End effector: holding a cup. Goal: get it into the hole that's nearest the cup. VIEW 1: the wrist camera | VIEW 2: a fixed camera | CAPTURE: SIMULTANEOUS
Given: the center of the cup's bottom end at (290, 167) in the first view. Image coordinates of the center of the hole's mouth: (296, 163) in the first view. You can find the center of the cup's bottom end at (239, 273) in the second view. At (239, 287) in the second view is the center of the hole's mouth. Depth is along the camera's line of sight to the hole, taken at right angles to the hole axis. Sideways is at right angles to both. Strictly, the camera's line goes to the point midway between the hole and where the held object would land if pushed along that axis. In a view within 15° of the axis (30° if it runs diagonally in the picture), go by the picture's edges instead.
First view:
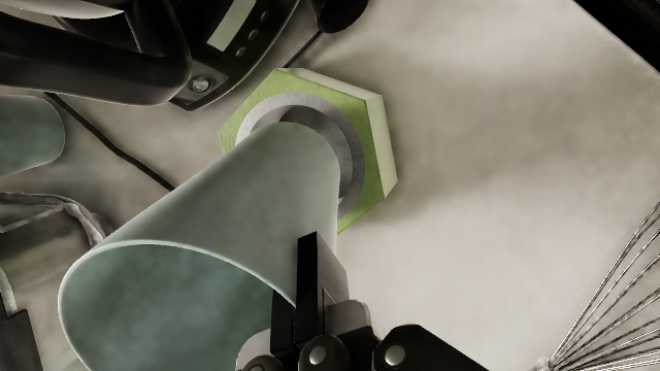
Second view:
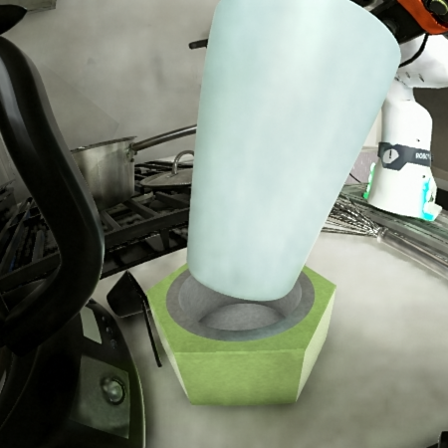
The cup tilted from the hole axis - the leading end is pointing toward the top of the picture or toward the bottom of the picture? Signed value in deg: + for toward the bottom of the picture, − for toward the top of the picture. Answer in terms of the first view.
-17
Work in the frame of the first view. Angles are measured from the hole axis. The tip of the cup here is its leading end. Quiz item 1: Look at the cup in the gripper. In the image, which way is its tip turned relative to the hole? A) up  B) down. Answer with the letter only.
A
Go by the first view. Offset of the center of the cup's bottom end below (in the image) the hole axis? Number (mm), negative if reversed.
+0.4
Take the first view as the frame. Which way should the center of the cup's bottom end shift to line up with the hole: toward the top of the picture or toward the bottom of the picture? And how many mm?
0.4 mm up
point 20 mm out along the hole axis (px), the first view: (282, 171)
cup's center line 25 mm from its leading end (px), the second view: (251, 229)
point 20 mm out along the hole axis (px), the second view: (237, 255)
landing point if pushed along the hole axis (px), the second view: (240, 287)
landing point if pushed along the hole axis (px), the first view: (296, 164)
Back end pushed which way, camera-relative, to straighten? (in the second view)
Toward the camera.
